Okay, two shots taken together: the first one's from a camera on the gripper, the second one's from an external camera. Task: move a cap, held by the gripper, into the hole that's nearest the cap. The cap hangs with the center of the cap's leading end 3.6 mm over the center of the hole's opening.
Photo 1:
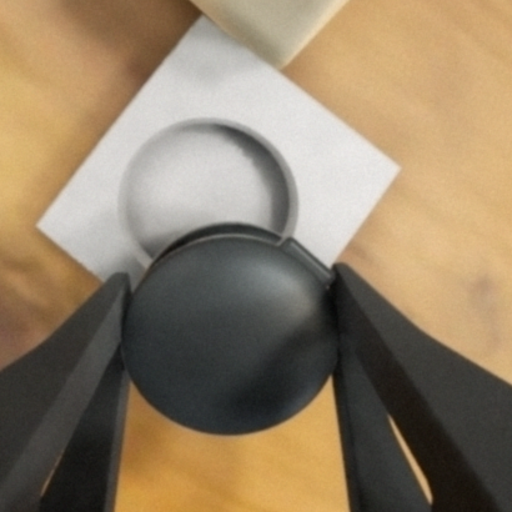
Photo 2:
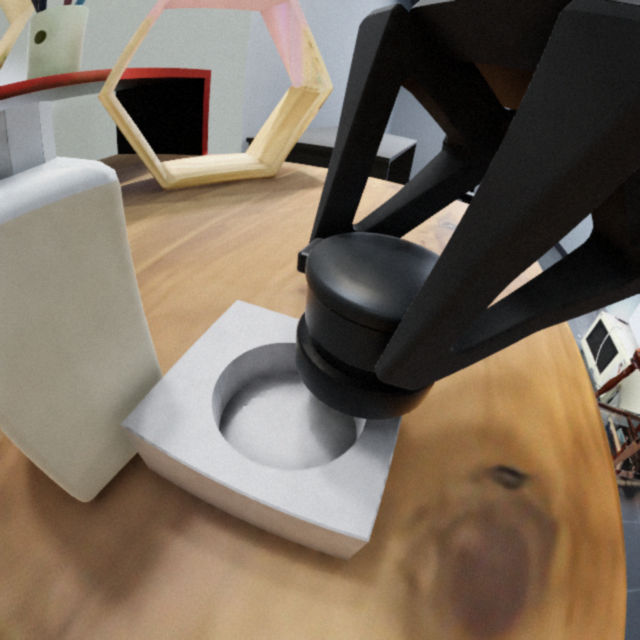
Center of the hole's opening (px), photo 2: (290, 397)

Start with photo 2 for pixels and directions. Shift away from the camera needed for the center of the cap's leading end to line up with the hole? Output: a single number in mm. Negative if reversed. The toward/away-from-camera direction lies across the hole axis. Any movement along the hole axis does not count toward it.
-16.2

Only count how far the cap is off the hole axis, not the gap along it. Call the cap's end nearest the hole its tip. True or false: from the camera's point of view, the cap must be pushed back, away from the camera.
False

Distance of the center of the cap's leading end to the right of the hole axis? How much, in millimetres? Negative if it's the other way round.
19.9

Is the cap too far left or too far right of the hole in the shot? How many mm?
Right, 19.9 mm
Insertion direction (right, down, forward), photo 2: [-0.11, 0.78, 0.62]
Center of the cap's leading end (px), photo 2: (364, 362)
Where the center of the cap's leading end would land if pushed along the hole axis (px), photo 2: (362, 370)
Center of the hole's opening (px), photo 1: (208, 206)
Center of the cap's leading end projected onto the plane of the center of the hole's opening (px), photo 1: (229, 303)
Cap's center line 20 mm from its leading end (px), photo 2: (378, 311)

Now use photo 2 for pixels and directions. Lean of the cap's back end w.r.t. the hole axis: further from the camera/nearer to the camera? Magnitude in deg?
0 deg
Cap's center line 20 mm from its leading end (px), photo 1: (234, 327)
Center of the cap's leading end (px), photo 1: (230, 306)
